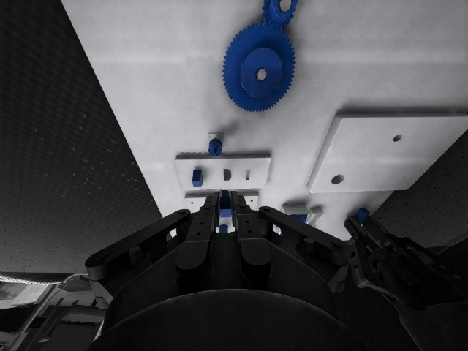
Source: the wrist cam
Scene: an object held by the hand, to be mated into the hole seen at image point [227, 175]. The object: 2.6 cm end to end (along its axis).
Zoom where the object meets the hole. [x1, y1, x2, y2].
[170, 140, 270, 240]
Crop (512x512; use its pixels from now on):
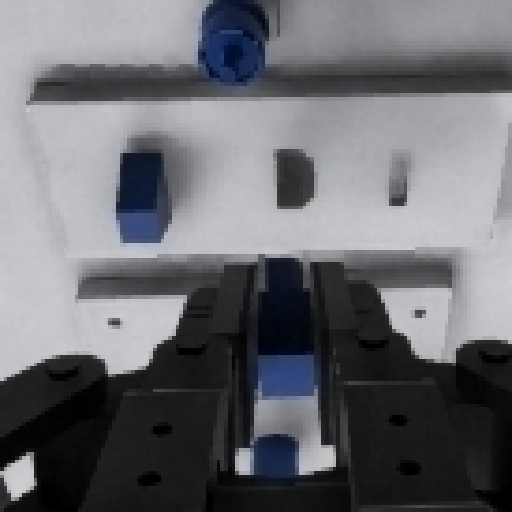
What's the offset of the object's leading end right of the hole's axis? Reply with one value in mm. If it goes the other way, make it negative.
-3
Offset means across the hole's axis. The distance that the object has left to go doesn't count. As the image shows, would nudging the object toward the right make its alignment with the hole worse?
No
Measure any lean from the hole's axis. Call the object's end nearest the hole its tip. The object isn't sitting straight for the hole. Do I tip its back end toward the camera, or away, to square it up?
Toward
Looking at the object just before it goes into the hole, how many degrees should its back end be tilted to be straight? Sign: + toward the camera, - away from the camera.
+13.1°
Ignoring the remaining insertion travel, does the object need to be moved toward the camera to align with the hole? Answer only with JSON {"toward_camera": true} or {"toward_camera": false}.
{"toward_camera": true}
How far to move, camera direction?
10 mm toward the camera.
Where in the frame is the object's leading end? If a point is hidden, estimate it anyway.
[284, 275]
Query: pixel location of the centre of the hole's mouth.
[294, 180]
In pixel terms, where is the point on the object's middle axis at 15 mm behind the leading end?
[285, 332]
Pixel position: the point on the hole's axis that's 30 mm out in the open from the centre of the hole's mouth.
[296, 261]
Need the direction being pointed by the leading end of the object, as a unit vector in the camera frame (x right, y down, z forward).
[-0.06, -0.77, 0.64]
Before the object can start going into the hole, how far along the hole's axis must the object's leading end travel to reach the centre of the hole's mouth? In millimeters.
25 mm
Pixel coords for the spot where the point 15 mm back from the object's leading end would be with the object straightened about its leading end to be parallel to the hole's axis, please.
[284, 323]
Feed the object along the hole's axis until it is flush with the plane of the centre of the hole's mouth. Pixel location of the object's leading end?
[284, 210]
